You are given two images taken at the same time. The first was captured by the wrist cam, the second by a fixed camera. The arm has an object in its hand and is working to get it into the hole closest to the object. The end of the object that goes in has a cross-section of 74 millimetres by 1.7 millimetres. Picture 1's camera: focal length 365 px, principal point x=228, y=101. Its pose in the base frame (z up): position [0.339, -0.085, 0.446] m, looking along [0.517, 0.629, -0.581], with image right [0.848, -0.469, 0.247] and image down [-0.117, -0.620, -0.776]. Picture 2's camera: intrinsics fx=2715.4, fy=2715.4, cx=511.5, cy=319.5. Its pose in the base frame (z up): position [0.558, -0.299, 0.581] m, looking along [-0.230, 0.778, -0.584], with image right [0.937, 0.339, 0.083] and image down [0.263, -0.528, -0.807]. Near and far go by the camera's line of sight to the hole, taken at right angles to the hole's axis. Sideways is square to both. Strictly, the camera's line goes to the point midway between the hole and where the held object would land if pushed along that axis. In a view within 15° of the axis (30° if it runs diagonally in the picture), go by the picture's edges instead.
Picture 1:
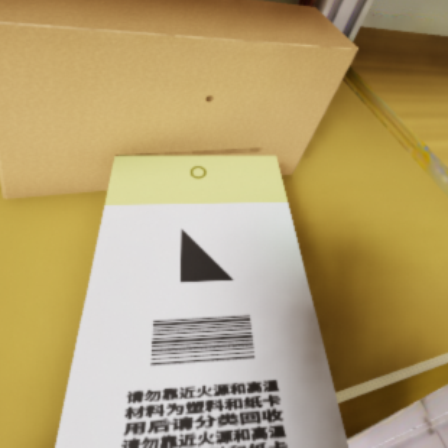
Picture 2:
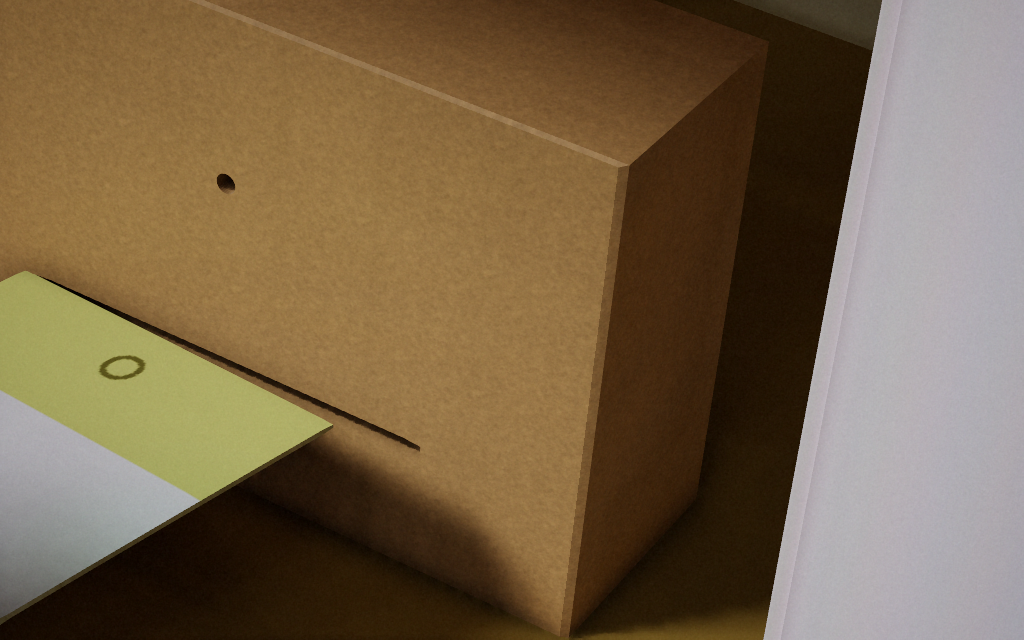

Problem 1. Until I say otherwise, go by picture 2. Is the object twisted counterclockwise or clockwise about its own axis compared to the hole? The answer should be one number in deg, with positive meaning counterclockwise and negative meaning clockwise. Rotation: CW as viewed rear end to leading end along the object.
+9
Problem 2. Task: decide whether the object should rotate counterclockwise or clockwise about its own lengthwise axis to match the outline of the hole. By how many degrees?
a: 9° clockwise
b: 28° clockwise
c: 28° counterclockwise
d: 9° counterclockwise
a
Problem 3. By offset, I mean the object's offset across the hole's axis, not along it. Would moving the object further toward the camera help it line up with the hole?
No
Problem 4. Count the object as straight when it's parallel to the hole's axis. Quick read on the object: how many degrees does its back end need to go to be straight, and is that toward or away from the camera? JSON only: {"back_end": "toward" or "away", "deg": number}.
{"back_end": "toward", "deg": 10}
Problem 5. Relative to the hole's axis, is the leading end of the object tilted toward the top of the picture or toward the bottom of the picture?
down
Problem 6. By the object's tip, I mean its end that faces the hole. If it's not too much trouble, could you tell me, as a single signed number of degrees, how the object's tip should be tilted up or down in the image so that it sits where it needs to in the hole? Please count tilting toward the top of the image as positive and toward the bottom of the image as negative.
+8°
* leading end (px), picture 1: x=197, y=156
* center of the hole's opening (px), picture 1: x=194, y=153
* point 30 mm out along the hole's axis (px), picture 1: x=210, y=203
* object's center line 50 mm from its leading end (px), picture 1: x=200, y=263
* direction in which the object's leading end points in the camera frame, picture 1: [-0.08, -0.65, 0.76]
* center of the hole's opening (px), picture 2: x=221, y=365
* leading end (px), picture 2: x=171, y=344
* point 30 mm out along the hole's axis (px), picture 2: x=105, y=459
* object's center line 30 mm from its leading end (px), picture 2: x=19, y=428
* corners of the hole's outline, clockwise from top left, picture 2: x=35, y=273, x=420, y=445, x=418, y=463, x=35, y=290
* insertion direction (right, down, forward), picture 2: [0.51, -0.47, 0.72]
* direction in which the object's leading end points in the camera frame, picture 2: [0.69, -0.42, 0.60]
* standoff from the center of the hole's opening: 10.0 mm
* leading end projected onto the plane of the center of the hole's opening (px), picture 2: x=209, y=314
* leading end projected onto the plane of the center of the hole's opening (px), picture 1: x=192, y=140
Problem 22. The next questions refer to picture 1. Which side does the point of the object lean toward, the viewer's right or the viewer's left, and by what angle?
The viewer's right, 12°
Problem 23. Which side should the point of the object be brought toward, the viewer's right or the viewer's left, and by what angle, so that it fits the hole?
The viewer's left, 12°
